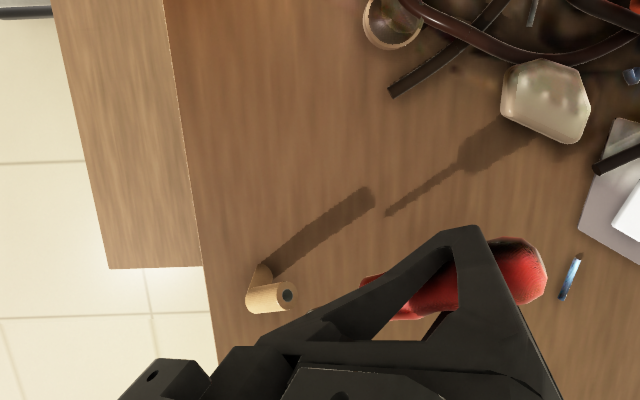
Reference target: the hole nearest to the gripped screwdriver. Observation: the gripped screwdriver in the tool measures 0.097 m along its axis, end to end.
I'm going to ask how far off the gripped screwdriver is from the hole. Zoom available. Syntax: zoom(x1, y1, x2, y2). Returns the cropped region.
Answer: zoom(250, 270, 350, 370)
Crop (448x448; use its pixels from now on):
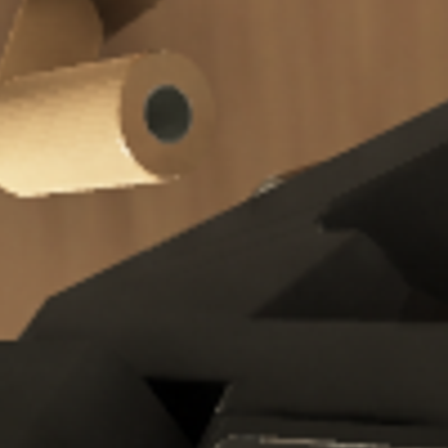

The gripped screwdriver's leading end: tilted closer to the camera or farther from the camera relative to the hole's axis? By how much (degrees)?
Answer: Hard to tell from this view: probably between 12° closer and 21° farther. I'd look again from closer, or from another side.

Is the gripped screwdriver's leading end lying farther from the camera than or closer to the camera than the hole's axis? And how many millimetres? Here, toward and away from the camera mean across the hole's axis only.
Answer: Farther, 9 mm

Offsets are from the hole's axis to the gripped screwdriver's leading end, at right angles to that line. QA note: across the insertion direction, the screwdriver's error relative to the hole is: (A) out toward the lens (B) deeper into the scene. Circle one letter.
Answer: B

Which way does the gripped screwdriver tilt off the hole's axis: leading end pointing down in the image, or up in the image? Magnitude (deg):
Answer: Hard to tell from this view: probably between 22° up and 10° down. A closer look or another angle would help.

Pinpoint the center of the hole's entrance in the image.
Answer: (168, 114)

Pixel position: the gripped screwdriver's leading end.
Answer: (251, 204)

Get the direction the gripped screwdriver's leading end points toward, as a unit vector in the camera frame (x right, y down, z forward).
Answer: [-0.76, 0.34, 0.56]

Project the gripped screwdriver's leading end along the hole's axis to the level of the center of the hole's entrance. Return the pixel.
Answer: (245, 205)
